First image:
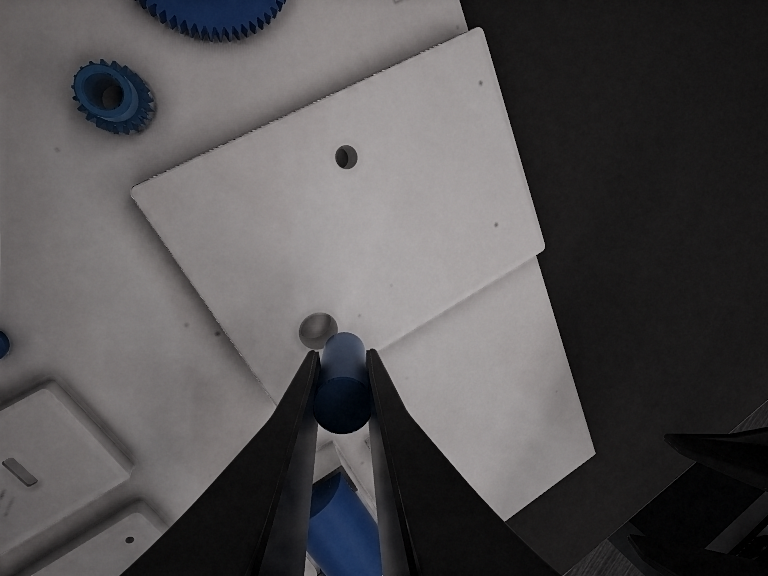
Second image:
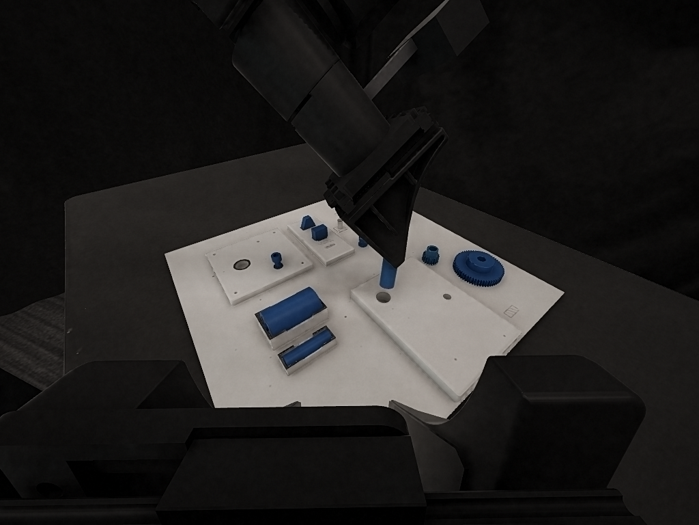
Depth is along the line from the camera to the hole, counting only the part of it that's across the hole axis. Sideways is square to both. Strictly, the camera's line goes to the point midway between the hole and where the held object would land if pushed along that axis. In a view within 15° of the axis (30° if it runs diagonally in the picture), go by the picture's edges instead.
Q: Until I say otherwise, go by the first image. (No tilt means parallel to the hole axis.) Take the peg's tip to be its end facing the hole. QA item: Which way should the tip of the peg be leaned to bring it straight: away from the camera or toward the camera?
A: The tip should be leaned 13° toward the camera.
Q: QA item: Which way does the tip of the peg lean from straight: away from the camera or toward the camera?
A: The tip leans 13° away from the camera.
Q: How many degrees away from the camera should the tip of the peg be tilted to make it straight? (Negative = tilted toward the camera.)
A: -13°
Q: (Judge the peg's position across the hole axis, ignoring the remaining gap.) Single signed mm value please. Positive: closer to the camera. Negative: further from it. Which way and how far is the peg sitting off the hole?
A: -2
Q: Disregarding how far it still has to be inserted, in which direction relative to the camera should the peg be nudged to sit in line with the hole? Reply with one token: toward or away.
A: toward
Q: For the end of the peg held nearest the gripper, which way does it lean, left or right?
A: left
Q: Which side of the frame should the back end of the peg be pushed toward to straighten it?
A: Right
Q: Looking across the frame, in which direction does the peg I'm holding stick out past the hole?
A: To the right.
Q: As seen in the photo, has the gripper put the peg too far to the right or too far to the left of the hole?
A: It has put it too far to the right.
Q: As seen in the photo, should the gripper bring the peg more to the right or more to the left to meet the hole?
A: It should bring it more to the left.
